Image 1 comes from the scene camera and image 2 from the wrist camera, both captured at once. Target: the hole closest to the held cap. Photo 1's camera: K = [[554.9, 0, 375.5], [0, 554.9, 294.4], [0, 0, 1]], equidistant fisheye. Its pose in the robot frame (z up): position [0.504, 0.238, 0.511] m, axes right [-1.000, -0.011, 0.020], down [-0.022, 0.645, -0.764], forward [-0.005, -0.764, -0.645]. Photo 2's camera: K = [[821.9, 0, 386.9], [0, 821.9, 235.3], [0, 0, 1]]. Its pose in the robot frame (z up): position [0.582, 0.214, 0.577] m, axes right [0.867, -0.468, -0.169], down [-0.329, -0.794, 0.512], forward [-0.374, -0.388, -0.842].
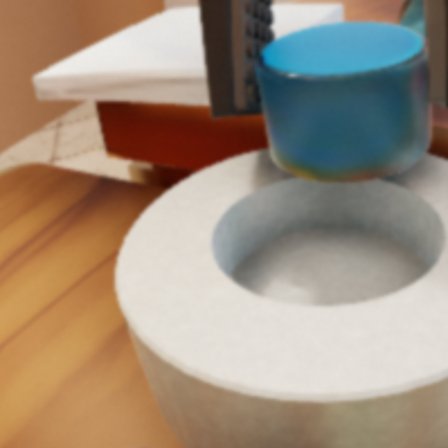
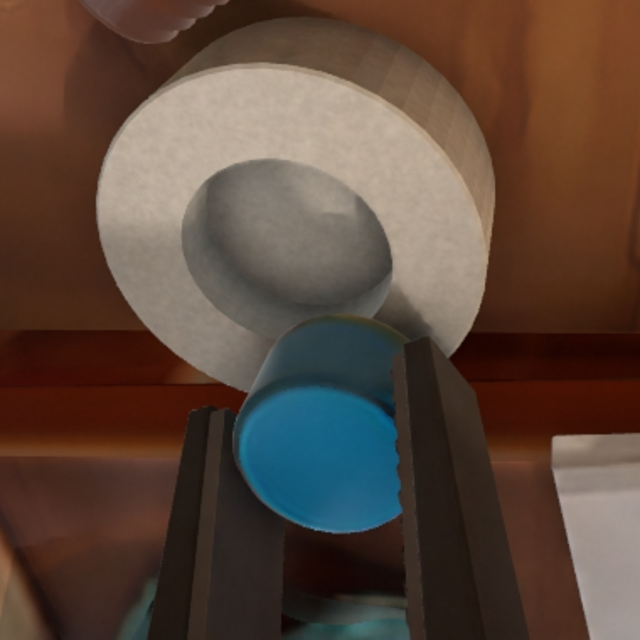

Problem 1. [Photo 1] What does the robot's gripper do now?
Swing the held cap's back end 4° to the right and 5° away from the viewer, pivoting on its leading end. Move the held cap 4.2 mm to the left and 27.8 mm toward the viewer. Then guide it straight in.
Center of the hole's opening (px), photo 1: (328, 228)
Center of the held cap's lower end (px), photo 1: (350, 140)
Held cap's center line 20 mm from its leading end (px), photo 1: (342, 47)
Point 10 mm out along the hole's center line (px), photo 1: (326, 173)
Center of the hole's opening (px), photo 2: (285, 257)
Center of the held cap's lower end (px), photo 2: (349, 387)
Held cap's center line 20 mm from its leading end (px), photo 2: (326, 459)
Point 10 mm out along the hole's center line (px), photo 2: (268, 289)
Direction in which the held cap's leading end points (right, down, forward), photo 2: [0.15, -0.42, 0.90]
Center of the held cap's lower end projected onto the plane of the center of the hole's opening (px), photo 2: (352, 377)
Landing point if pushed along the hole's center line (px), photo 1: (350, 153)
